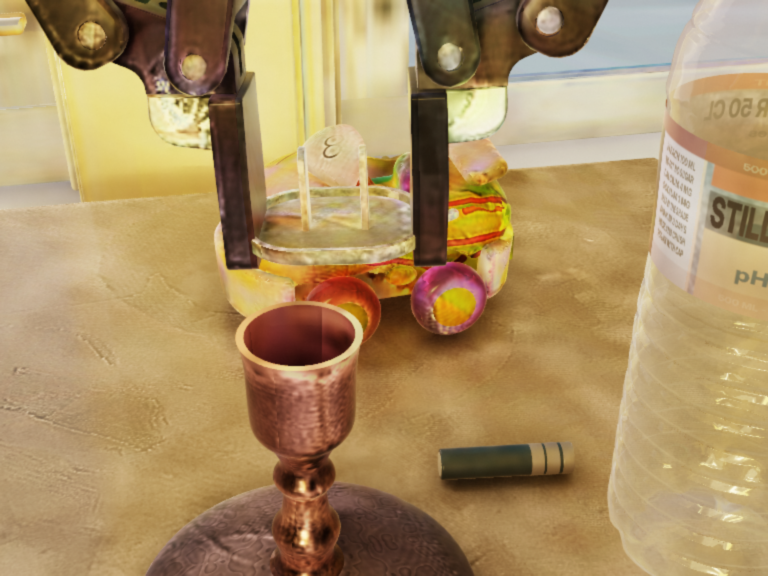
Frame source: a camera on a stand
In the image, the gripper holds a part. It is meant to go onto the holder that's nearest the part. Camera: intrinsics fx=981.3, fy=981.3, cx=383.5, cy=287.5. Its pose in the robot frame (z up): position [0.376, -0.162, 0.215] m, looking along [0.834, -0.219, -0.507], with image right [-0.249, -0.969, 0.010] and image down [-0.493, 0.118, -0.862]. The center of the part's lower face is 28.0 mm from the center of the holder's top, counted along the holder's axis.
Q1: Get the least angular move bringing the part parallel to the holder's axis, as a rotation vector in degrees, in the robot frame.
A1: [2, -3, 0]
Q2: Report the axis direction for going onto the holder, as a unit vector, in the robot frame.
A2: [0.00, 0.00, -1.00]
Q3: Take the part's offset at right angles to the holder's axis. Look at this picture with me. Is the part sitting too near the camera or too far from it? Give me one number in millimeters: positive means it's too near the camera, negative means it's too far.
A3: +2.7 mm
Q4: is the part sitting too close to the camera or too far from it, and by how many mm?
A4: too close to the camera, 2.7 mm
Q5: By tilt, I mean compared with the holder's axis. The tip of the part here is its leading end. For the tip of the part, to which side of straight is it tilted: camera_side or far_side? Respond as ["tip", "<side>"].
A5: ["tip", "camera_side"]
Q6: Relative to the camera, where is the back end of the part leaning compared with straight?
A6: Away from the camera
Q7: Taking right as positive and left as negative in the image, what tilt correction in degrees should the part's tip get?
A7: -2°
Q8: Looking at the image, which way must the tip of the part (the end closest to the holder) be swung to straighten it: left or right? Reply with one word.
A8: left
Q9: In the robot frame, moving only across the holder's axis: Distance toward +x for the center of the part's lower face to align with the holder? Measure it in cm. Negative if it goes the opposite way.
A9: 0.43
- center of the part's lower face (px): x=336, y=230
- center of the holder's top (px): x=299, y=333
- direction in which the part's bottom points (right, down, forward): [0.03, 0.88, 0.47]
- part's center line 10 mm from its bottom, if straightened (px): x=336, y=188
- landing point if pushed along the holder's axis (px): x=338, y=339
